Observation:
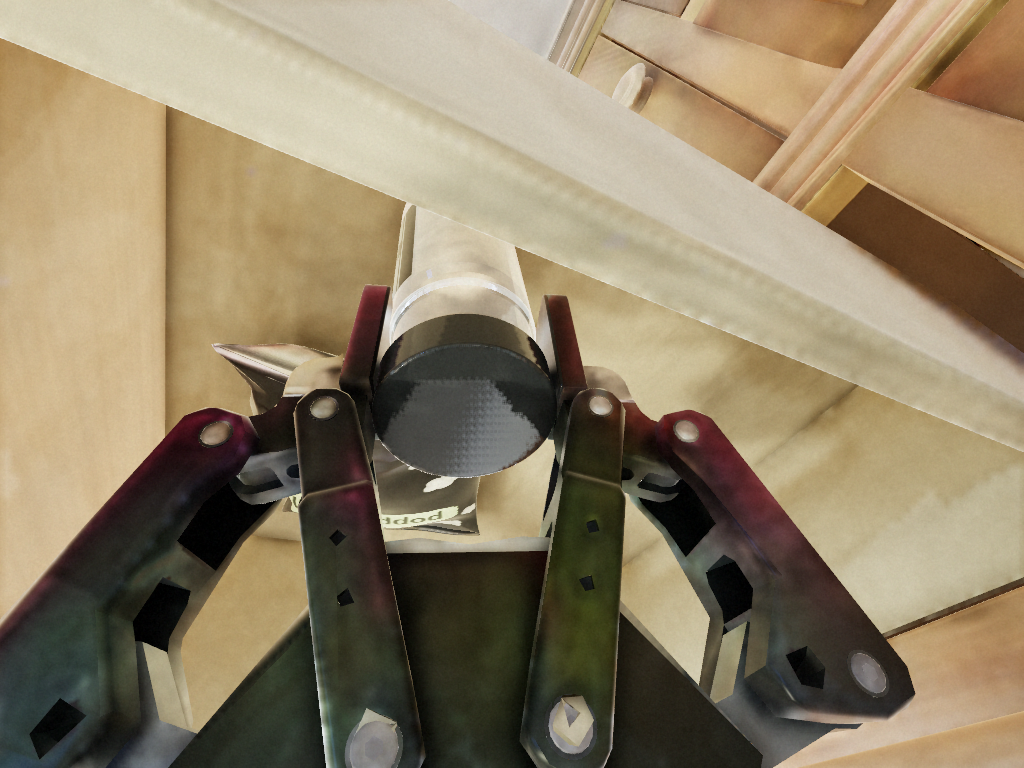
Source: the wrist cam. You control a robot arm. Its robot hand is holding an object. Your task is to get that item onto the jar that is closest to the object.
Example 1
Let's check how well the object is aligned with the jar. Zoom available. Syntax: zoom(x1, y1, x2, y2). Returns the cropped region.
zoom(290, 240, 580, 530)
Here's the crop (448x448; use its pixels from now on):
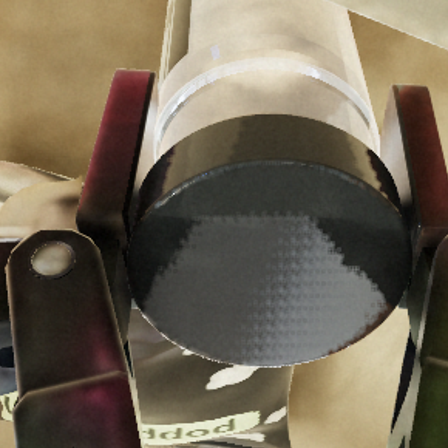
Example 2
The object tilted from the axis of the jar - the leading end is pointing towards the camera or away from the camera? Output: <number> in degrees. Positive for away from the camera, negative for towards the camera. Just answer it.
3.5
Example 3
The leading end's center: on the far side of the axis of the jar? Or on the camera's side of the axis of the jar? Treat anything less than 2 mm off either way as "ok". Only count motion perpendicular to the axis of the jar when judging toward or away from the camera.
ok
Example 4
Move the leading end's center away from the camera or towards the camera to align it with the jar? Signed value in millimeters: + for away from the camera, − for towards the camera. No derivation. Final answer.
0
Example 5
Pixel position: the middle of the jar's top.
[271, 205]
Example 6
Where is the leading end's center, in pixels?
[270, 226]
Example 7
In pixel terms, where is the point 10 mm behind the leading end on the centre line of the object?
[272, 267]
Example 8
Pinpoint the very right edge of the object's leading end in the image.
[400, 219]
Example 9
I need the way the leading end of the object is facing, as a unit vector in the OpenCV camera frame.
[-0.11, -0.64, 0.76]
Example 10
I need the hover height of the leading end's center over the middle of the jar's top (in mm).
5 mm
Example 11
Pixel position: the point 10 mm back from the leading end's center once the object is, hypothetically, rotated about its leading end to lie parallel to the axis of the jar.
[272, 270]
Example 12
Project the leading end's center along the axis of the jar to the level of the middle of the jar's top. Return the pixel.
[269, 206]
